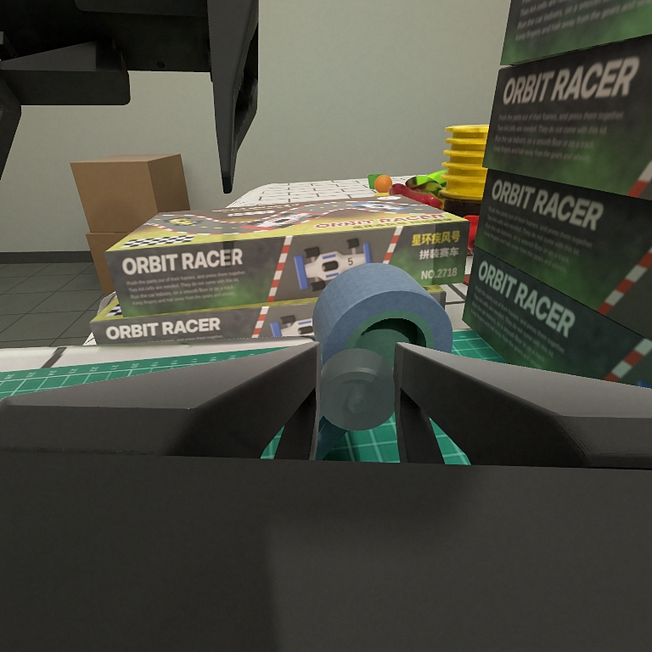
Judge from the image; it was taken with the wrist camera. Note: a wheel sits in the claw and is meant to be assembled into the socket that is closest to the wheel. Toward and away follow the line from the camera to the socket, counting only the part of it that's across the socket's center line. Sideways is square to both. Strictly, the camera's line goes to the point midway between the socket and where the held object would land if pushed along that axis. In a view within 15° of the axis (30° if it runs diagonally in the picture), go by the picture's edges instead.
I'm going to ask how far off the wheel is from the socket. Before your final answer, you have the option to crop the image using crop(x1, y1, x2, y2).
crop(220, 230, 480, 490)
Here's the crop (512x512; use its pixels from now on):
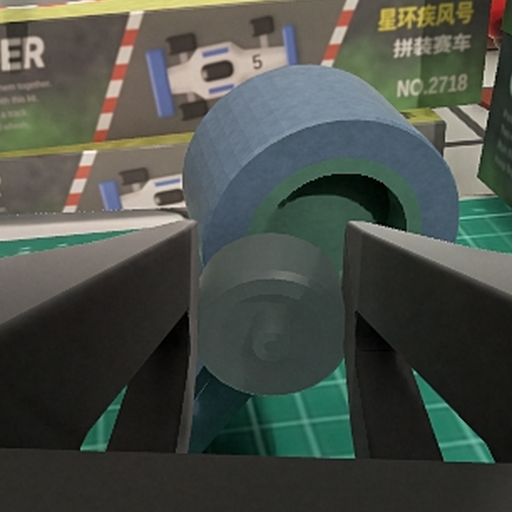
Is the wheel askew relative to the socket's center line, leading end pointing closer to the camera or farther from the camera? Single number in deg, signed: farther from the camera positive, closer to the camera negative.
6
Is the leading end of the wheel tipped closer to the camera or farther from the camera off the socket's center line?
Farther
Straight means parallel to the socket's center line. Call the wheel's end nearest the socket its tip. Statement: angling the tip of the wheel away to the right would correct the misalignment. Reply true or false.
false
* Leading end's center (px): (270, 292)
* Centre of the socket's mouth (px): (334, 241)
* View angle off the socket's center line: 36°
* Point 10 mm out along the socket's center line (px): (355, 276)
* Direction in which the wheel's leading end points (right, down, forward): [0.06, -0.45, 0.89]
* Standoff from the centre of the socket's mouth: 9 mm
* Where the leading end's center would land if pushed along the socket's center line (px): (256, 259)
